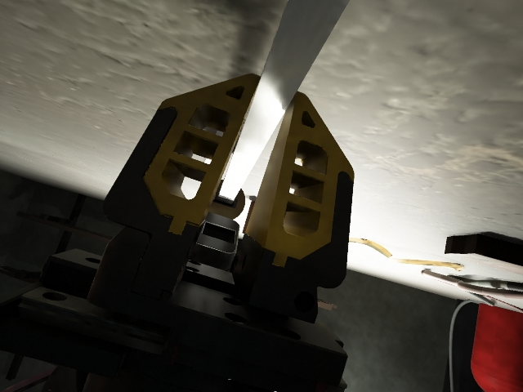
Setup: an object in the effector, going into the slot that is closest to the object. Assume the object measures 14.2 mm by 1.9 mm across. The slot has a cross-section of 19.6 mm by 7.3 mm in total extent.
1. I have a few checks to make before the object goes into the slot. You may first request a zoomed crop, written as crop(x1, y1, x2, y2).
crop(180, 150, 280, 250)
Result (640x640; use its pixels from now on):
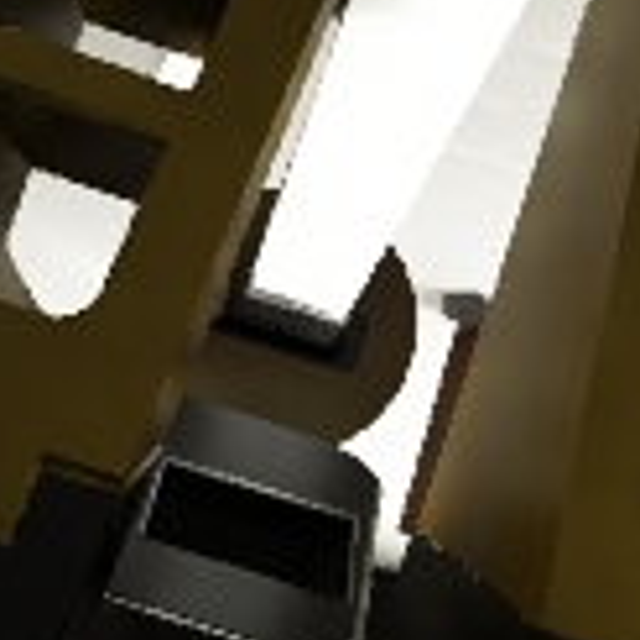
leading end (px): (294, 303)
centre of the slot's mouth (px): (284, 321)
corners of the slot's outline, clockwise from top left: (226, 276), (356, 317), (341, 365), (211, 325)
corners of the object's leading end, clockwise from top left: (248, 282), (345, 311), (341, 324), (244, 295)
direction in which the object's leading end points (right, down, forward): [-0.21, 0.23, 0.95]
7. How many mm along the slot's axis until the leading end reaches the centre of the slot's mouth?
Hard to tell when looking along the axis: about 0 to 25 mm. A side view would help.
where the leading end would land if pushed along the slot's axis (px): (291, 311)
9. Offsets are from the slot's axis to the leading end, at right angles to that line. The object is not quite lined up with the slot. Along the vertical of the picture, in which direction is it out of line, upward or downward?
Upward
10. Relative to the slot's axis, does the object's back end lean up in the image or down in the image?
up
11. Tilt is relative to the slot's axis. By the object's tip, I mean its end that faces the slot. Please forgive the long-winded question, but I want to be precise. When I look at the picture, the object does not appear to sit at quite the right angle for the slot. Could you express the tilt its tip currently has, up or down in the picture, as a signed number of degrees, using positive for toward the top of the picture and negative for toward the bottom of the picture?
-6°
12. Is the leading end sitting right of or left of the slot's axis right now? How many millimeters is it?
right, 1 mm
